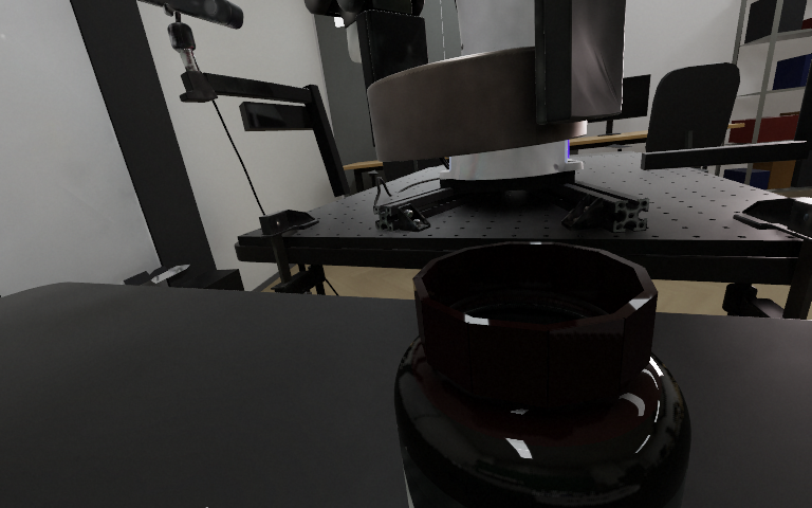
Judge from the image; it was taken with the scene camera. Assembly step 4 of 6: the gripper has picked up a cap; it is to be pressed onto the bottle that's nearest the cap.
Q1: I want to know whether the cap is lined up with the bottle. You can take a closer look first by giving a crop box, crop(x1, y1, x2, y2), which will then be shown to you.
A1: crop(290, 70, 720, 500)
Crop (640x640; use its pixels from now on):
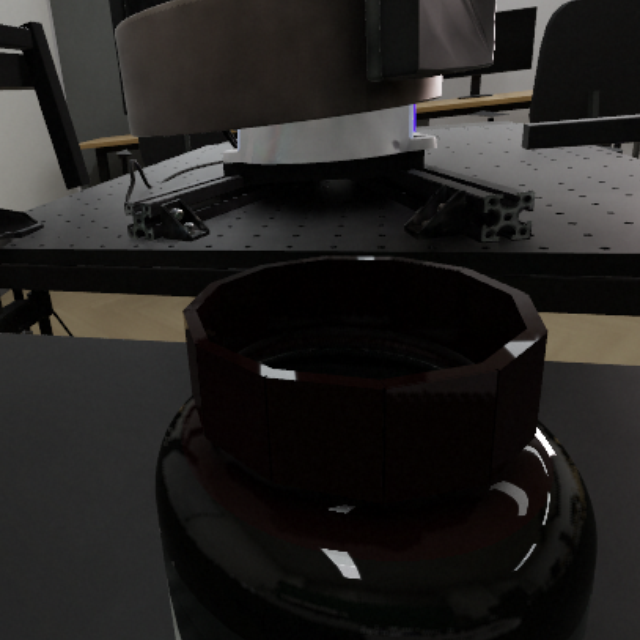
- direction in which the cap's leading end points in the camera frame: [0.13, 0.94, 0.31]
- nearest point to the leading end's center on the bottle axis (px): (343, 115)
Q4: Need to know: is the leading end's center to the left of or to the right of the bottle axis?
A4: left
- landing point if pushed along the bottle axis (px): (283, 252)
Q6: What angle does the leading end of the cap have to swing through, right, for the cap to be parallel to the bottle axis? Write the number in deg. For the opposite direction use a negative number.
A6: -1
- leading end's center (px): (276, 115)
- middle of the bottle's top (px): (345, 302)
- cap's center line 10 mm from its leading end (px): (272, 58)
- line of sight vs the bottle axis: 68 deg
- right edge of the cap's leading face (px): (437, 95)
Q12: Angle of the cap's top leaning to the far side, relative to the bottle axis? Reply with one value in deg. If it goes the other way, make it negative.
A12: -1
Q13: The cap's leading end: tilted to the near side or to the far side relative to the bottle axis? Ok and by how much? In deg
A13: 1 deg to the far side
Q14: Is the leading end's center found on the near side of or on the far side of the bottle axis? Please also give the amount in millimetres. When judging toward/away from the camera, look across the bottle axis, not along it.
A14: 27 mm to the far side
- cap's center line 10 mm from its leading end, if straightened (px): (273, 57)
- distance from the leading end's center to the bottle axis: 29 mm
